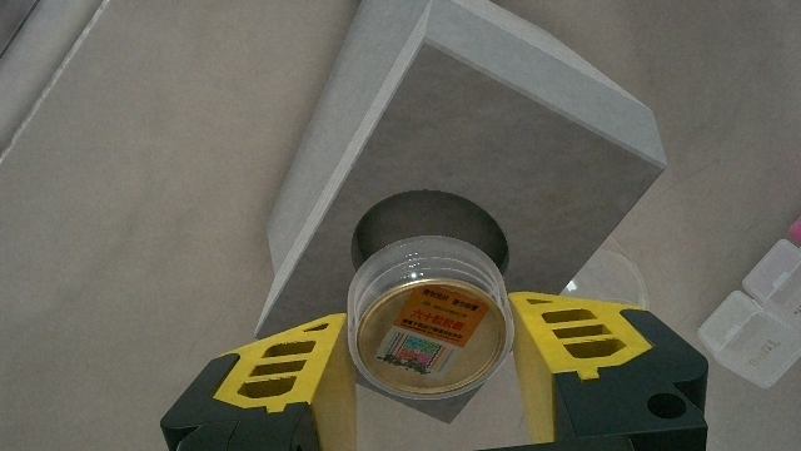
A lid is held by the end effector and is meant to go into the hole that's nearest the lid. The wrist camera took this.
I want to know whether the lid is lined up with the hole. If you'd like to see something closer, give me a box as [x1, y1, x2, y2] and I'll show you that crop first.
[260, 90, 620, 450]
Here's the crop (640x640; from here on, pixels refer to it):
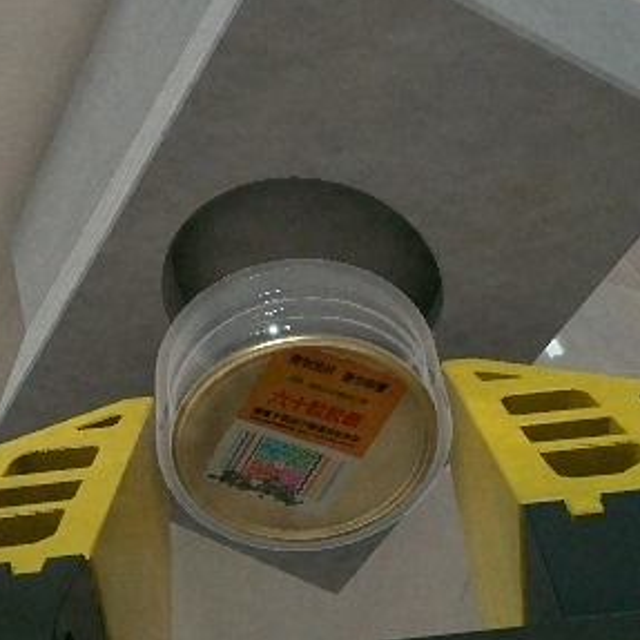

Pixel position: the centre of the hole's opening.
(300, 296)

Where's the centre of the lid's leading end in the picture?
(296, 374)

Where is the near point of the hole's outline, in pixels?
(317, 178)

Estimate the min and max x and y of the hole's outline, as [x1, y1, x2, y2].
[162, 177, 443, 404]

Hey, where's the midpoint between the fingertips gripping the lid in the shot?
(302, 413)

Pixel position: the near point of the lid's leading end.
(311, 257)

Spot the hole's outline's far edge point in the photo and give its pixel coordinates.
(286, 402)

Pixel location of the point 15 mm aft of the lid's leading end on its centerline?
(305, 446)

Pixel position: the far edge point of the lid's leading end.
(282, 480)

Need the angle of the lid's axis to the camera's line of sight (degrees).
38°

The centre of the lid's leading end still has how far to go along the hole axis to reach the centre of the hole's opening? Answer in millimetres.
21.6 mm

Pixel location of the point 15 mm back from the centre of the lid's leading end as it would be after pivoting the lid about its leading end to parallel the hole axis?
(286, 448)

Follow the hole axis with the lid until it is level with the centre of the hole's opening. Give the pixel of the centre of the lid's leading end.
(308, 282)

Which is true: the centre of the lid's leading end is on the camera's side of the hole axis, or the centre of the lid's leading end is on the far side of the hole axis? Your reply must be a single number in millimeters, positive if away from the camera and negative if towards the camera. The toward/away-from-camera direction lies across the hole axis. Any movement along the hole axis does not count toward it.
-2.9

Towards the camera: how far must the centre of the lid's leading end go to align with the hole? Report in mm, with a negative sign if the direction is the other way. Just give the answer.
-2.9

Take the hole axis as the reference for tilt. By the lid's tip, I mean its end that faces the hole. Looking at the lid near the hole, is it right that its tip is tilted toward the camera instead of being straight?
No

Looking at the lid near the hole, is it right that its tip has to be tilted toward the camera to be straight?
Yes

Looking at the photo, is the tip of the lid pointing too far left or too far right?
It's pointing too far left.

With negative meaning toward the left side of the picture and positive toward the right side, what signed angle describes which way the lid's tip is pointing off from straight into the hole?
-9°
